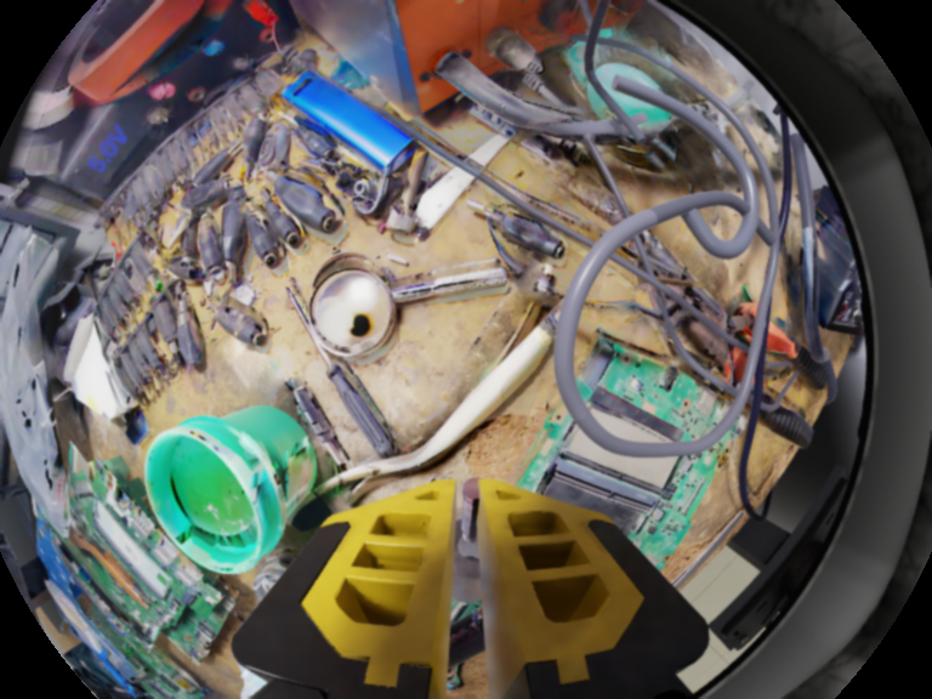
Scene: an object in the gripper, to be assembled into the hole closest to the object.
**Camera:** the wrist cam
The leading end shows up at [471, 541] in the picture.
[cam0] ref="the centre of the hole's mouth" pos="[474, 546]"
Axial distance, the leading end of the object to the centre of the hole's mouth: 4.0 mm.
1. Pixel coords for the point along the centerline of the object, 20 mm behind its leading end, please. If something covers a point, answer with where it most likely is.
[473, 516]
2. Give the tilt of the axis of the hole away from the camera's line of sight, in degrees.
26.2
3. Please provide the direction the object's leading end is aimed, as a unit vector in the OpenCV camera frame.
[-0.02, 0.81, 0.59]
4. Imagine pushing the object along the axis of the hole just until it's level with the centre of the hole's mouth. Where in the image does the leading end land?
[470, 546]
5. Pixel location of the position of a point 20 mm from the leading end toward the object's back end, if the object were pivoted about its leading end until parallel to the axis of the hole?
[477, 512]
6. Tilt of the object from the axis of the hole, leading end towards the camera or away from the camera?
Away
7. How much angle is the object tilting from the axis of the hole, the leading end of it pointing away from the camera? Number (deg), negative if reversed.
4.5
